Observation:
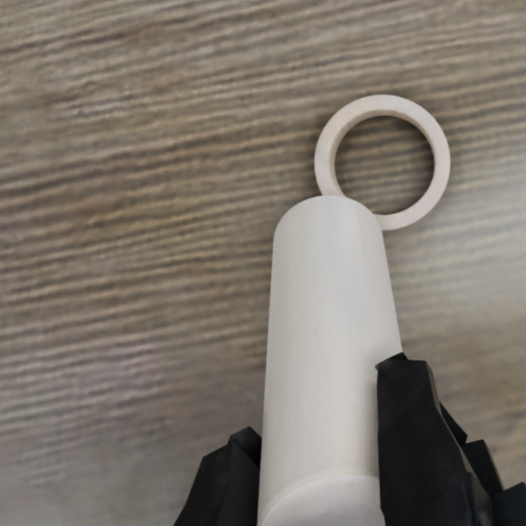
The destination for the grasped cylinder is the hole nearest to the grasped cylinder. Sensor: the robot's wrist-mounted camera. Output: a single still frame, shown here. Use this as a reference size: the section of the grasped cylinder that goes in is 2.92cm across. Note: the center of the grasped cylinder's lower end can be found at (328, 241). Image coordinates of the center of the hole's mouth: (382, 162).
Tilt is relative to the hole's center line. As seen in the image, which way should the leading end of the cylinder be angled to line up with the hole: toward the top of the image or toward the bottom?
bottom

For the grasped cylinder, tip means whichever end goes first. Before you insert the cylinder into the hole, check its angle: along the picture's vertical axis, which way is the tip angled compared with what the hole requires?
Up

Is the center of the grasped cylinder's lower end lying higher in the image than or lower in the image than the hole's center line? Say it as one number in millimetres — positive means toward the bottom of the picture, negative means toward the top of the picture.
+22.9

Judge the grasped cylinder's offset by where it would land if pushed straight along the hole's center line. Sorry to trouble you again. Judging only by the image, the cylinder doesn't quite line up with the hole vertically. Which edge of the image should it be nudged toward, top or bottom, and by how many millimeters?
Top, 22.9 mm

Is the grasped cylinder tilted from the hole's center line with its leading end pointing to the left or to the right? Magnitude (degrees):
left, 8°

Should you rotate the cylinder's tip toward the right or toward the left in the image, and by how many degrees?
Toward the right, 8°
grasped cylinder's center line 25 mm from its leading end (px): (331, 298)
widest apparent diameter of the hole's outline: 107 px
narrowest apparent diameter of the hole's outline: 105 px
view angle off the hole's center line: 5°
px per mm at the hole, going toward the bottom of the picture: 3.4
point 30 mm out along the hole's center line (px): (376, 154)
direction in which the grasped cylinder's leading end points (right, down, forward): [-0.12, -0.46, 0.88]

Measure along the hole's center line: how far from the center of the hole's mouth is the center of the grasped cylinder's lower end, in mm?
Unclear when looking along the axis: probably 18 to 42 mm. A look from the side would help.
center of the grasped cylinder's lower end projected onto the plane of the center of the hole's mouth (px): (337, 239)
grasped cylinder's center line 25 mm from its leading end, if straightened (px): (315, 245)
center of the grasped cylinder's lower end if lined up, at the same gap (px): (377, 156)
